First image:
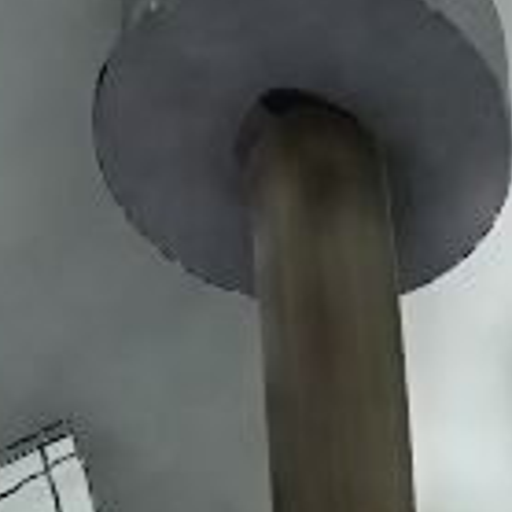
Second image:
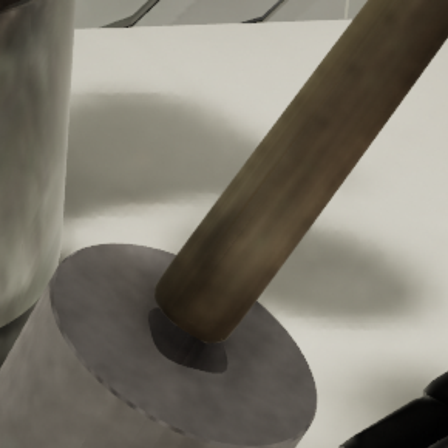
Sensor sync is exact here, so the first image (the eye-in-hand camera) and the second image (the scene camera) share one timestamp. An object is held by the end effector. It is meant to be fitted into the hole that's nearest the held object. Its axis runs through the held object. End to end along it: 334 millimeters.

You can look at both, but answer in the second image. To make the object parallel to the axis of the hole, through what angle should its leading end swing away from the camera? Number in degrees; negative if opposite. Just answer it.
20.3
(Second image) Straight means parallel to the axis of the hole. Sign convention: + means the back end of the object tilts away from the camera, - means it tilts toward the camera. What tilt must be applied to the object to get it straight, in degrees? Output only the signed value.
-20.3
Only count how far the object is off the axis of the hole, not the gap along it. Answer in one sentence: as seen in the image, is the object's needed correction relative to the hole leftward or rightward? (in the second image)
Its needed correction is rightward.
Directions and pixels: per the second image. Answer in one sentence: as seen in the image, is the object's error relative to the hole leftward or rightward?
Its error is leftward.
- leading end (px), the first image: [314, 141]
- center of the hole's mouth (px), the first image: [301, 144]
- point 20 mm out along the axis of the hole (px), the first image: [290, 190]
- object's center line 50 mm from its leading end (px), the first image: [332, 363]
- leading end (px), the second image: [182, 323]
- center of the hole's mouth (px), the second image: [188, 340]
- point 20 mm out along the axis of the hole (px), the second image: [228, 275]
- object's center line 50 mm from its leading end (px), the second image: [313, 146]
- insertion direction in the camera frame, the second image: [-0.48, 0.75, 0.46]
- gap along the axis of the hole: 3 mm
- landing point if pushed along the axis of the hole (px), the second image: [175, 333]
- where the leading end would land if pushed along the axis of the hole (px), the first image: [315, 134]
